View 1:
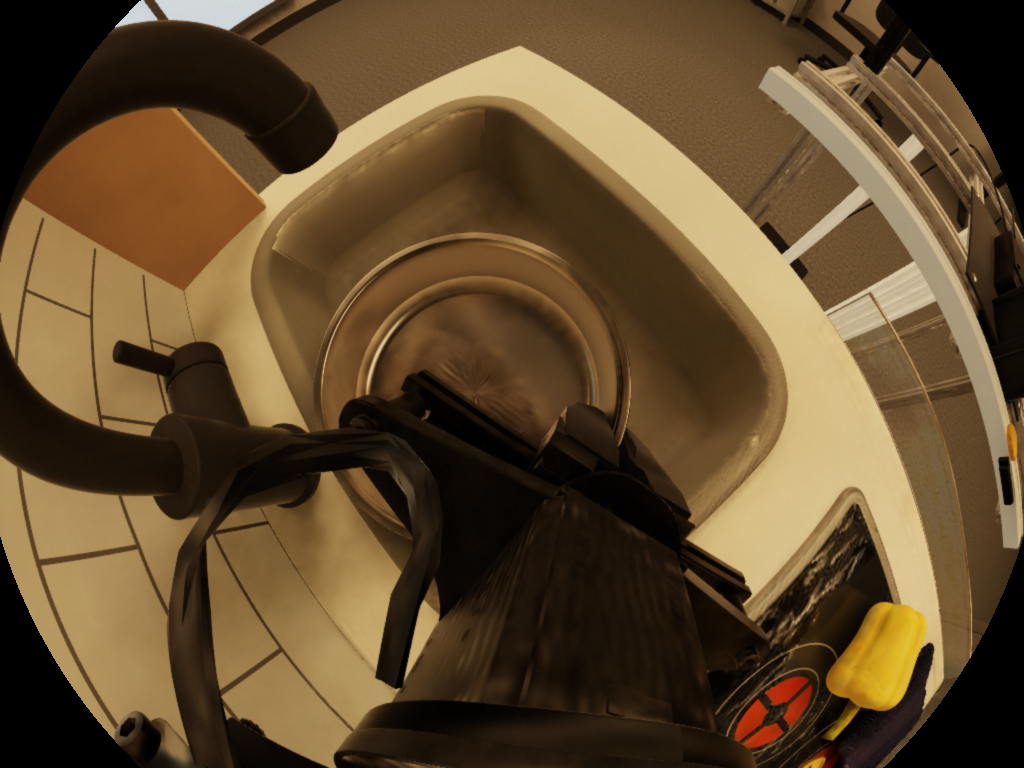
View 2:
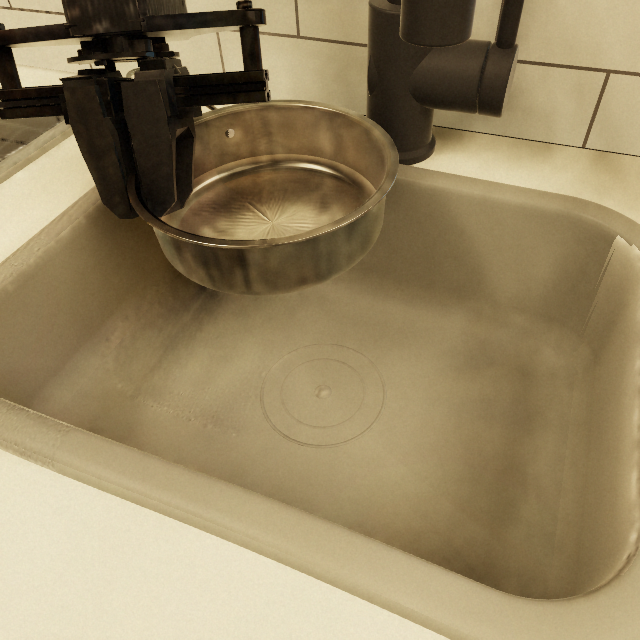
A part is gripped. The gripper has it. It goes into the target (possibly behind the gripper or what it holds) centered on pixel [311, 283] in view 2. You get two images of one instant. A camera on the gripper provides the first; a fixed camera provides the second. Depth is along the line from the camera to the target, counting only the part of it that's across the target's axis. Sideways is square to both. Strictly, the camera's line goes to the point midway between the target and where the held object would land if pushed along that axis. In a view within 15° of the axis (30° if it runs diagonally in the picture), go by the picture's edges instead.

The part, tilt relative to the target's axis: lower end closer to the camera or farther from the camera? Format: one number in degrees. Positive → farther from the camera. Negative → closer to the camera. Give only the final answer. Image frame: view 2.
0
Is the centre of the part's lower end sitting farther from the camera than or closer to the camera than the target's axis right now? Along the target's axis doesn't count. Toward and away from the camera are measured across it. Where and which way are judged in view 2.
farther
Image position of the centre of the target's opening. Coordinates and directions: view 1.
(485, 299)
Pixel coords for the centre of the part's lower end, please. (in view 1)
(474, 393)
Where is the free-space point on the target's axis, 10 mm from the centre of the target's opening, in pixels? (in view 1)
(482, 288)
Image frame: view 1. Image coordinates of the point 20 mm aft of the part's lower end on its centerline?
(466, 384)
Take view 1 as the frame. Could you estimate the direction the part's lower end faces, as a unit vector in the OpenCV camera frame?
[0.03, 0.17, 0.98]
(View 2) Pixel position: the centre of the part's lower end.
(272, 224)
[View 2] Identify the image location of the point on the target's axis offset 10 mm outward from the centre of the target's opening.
(309, 262)
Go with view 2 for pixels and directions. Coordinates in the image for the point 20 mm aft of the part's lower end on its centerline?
(266, 181)
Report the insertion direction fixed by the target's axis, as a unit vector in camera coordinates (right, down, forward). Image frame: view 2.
[0.04, 0.68, 0.73]
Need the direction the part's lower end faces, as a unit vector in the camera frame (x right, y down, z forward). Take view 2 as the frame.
[0.06, 0.68, 0.73]
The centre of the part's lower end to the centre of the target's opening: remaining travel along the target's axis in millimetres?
1.3 mm
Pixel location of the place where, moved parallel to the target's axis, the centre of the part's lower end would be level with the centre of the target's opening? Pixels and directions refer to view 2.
(273, 227)
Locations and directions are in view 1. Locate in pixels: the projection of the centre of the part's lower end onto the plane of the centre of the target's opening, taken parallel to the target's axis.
(475, 394)
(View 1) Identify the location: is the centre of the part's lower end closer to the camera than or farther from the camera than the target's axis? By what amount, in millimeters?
32.5 mm closer
